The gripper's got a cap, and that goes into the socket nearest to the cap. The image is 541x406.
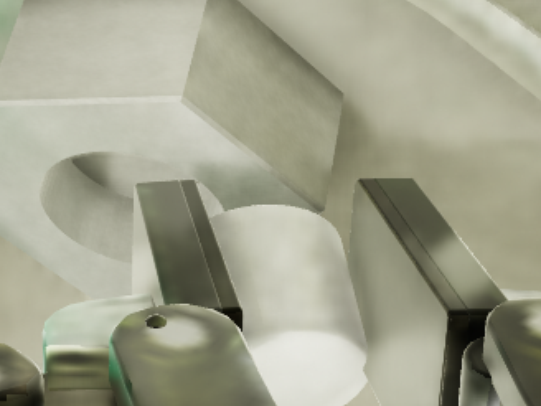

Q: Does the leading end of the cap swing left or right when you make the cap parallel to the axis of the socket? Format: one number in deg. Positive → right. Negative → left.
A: 19
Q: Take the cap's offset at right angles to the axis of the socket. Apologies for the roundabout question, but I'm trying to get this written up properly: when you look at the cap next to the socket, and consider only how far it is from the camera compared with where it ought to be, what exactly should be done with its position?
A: Move it farther from the camera
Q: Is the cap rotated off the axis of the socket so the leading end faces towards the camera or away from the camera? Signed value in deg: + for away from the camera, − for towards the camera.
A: 6
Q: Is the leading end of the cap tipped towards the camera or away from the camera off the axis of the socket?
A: away
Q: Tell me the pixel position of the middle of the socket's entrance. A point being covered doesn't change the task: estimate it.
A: (132, 211)
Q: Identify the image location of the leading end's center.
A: (250, 261)
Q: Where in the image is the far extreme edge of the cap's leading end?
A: (238, 314)
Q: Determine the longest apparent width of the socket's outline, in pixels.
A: 192 px
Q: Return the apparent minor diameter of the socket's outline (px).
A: 106 px
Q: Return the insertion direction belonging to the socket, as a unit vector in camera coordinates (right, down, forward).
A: [0.24, -0.77, 0.59]
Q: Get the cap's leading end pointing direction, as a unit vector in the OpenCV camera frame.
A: [-0.09, -0.74, 0.66]
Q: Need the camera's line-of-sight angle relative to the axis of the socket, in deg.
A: 56°
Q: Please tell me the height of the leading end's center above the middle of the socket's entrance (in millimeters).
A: 6 mm
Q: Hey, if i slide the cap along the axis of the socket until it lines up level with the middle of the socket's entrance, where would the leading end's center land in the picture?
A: (258, 220)
